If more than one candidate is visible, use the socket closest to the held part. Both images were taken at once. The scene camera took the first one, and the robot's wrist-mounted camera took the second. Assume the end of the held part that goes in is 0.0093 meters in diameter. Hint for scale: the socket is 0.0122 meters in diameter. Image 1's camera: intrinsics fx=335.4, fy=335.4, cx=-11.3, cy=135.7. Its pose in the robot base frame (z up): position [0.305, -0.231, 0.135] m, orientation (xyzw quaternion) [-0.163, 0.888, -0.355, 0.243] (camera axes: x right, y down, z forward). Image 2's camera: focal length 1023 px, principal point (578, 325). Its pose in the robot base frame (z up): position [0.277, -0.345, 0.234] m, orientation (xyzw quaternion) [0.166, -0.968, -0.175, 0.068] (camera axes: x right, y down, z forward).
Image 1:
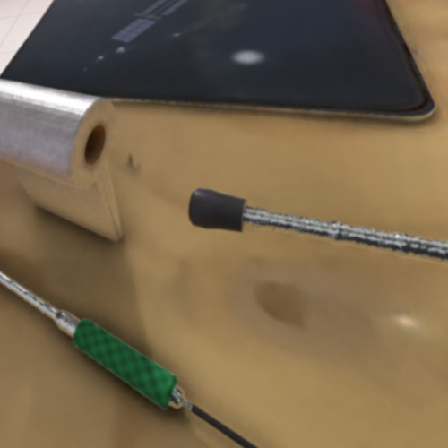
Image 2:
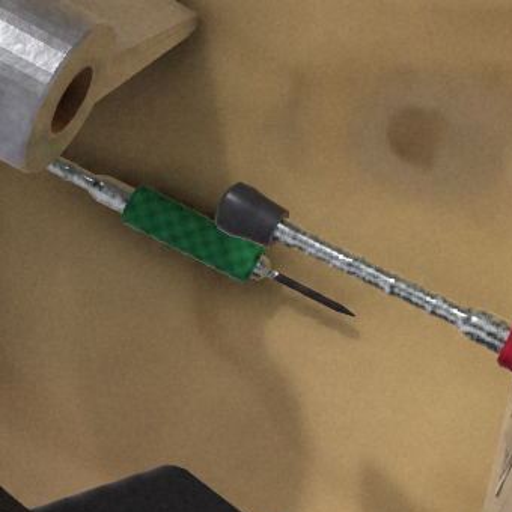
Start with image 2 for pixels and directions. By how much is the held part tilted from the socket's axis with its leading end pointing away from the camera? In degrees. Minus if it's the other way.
11
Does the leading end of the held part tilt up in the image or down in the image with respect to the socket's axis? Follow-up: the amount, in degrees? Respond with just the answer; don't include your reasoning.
2° down
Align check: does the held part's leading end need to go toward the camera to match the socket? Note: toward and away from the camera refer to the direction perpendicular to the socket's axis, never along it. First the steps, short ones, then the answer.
Image 2: leading end at (226, 203), socket at (72, 100)
Image 1: leading end at (192, 206), socket at (95, 145)
Let g be the gap along the axis, d the offset away from image 2's camera, and s the offset downward in image 2
s ≈ 3.2 mm
In image 2 it looks 28.2 mm out along the axis: 0.97 g + 0.24 d = 28.2
In image 1 it looks 7.8 mm across the axis (down is positive): 0.85 d + 0.52 s = 7.8
Solving: g = 27.3 mm, d = 7.2 mm
Answer: yes
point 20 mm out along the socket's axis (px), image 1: (169, 166)
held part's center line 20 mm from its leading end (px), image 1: (307, 227)
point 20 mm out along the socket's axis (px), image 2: (190, 162)
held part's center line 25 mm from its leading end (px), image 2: (357, 266)
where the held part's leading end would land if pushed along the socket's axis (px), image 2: (72, 123)
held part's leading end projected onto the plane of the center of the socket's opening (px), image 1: (88, 170)
